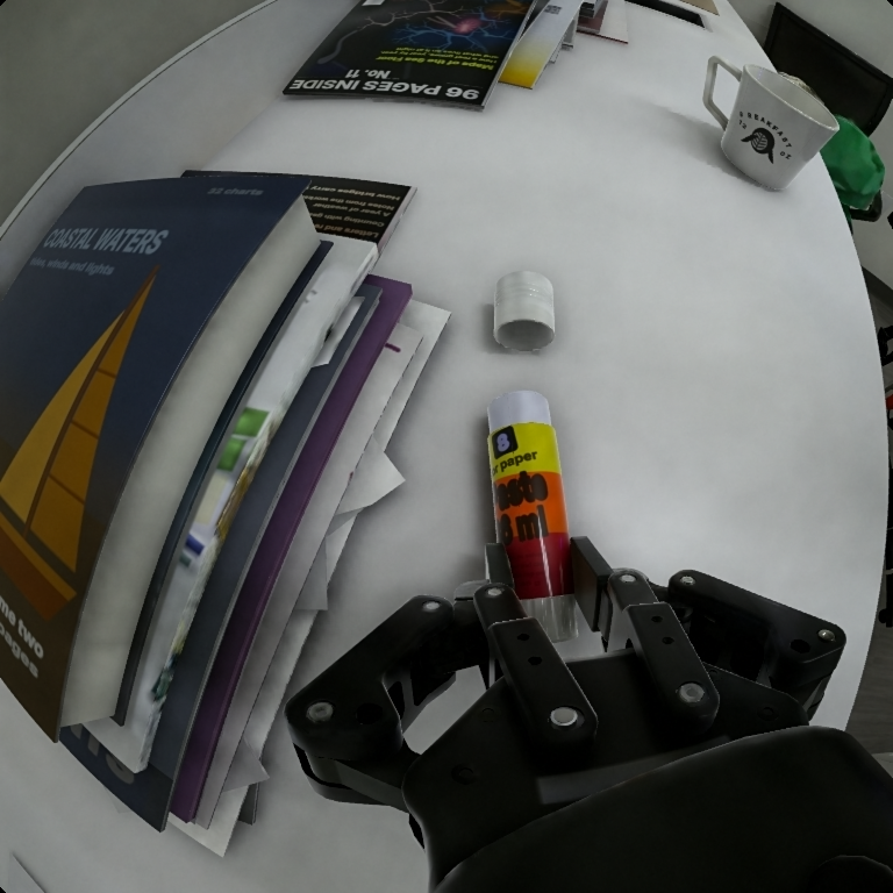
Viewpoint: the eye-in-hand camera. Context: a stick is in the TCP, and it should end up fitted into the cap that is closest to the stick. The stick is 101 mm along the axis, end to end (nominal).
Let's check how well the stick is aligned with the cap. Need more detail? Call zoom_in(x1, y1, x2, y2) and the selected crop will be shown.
zoom_in(340, 210, 760, 630)
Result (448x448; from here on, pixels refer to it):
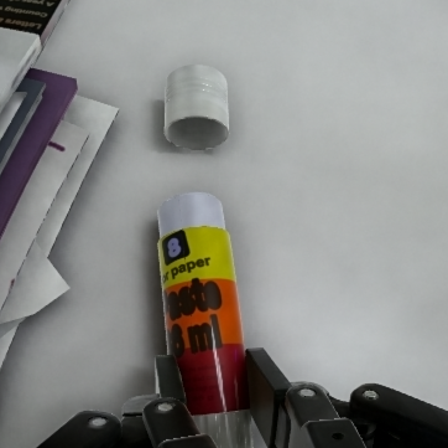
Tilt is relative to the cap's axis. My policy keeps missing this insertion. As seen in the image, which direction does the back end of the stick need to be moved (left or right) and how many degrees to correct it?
Left, 8 degrees
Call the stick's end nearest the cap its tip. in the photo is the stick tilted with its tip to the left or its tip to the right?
left
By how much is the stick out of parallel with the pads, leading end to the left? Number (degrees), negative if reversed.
+1
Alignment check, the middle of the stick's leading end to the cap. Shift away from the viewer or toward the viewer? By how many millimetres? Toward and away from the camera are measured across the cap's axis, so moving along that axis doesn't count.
Toward, 0.3 mm
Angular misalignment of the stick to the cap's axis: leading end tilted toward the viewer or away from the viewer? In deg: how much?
Away, 1°
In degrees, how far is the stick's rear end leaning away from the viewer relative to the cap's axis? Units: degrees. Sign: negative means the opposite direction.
-1
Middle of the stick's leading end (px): (189, 204)
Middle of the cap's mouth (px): (196, 134)
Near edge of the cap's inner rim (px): (196, 117)
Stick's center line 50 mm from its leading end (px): (203, 323)
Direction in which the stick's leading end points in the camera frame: [-0.06, -0.94, 0.33]
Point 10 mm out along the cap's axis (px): (196, 153)
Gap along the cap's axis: 34.0 mm
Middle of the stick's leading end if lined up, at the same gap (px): (196, 204)
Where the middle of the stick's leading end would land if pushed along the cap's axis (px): (189, 134)
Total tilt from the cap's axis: 8°
